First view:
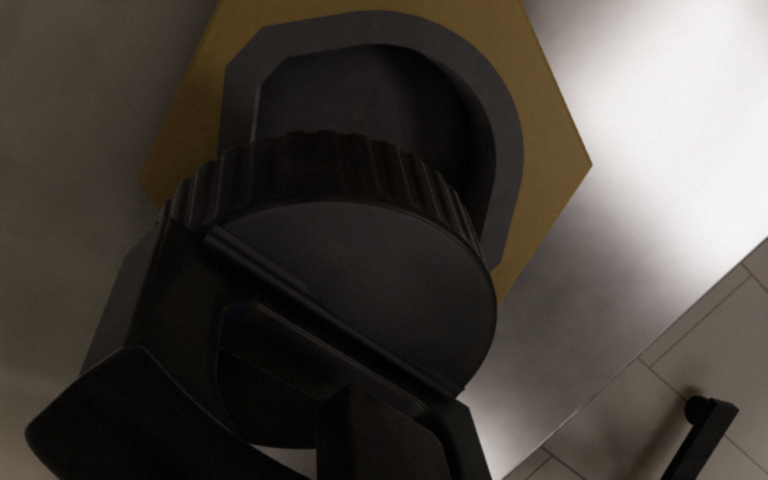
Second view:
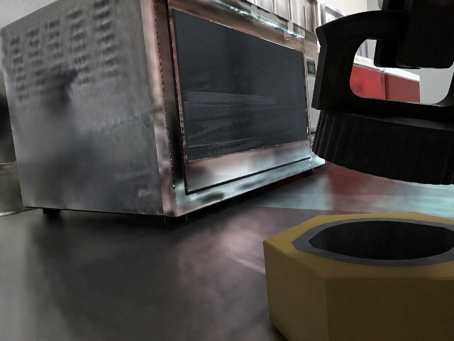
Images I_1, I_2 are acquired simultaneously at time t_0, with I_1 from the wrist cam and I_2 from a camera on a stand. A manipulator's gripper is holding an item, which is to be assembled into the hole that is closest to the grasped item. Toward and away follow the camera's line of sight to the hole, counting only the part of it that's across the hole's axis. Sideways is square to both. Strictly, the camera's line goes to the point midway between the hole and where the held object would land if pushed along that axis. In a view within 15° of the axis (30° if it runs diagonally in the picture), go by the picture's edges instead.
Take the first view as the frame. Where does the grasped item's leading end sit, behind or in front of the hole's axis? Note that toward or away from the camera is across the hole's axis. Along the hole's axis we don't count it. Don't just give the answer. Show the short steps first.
The first view: leading end at [317, 270], hole at [375, 173]
The second view: leading end at [382, 161], hole at [380, 237]
Let g be the gap along the axis, d the offset away from the first view's camera, and s the offset to the right in the first view
s ≈ -19.7 mm
In the first view it looks 13.7 mm out along the axis: 0.28 g + 0.94 d + 0.2 s = 13.7
In the second view it looks 35.9 mm out along the axis: 0.96 g - 0.04 d + 0.29 s = 35.9
Solving: g = 43.6 mm, d = 5.8 mm
=> Behind
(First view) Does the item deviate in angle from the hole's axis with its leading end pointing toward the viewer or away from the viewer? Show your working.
Leading end at [317, 270]
30 mm back along its center line: [324, 378]
If it were straight, that would be at [322, 342]
The difference has a component of 39.1 px away from the viewer
At about 4.92 px/mm, that's 39.1 / 4.92 = 7.9 mm
Its tail end leans asin(7.9 / 30) = 15° that way, so its leading end points toward the viewer
=> Toward
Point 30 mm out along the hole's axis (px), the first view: [391, 206]
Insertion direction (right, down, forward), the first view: [-0.13, -0.36, 0.92]
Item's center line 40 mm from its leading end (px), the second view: [403, 77]
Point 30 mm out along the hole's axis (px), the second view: [377, 183]
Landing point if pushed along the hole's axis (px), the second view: [387, 249]
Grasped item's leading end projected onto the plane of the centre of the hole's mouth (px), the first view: [313, 208]
